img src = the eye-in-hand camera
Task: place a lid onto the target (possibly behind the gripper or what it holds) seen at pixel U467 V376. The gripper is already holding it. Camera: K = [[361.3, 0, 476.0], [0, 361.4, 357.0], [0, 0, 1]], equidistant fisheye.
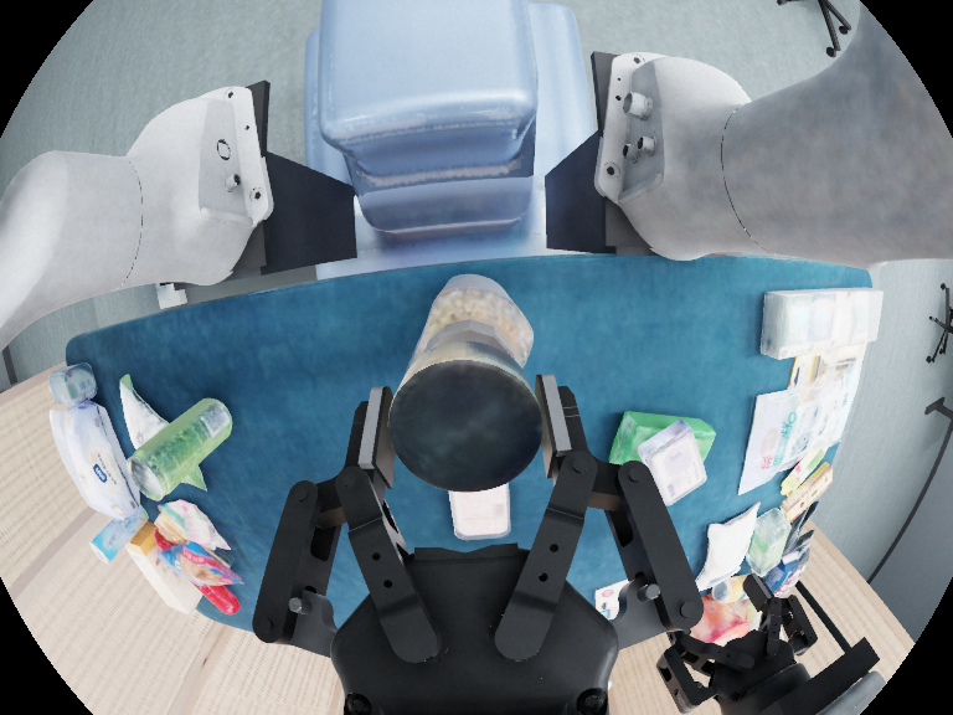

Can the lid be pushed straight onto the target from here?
Yes. It's lined up and straight, so slide it straight on.
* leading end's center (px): (465, 406)
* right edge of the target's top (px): (517, 378)
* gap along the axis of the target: 38.4 mm
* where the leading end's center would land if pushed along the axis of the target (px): (466, 375)
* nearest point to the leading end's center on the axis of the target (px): (466, 407)
